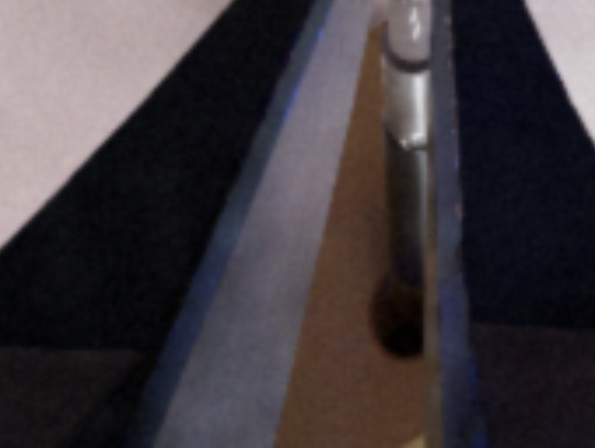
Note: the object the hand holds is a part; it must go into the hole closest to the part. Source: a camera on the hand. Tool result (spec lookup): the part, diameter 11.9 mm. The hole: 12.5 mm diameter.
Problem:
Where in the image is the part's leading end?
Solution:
[422, 252]
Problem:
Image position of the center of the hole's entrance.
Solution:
[407, 310]
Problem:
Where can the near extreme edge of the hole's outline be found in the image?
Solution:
[408, 357]
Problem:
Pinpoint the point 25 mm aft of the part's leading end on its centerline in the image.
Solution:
[419, 168]
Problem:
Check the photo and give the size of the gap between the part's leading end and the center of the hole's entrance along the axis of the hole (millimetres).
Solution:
0.6
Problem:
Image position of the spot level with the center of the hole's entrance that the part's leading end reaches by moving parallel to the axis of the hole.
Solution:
[422, 254]
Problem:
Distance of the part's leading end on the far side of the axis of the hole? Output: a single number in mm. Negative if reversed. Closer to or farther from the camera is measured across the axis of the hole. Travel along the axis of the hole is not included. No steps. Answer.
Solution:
8.2
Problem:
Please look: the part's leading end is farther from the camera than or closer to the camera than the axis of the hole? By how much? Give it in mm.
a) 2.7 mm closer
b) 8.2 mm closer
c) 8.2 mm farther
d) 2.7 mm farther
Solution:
c
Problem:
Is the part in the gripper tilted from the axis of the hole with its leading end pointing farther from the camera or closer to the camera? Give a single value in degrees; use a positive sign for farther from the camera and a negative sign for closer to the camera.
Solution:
-0.2
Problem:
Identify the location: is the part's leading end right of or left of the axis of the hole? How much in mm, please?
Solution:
2.8 mm right
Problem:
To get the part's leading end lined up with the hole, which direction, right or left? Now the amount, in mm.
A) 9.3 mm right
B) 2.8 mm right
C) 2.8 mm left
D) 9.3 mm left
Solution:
C
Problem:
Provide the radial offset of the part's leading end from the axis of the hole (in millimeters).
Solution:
8.6
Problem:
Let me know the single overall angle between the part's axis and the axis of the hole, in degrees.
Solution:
0.6
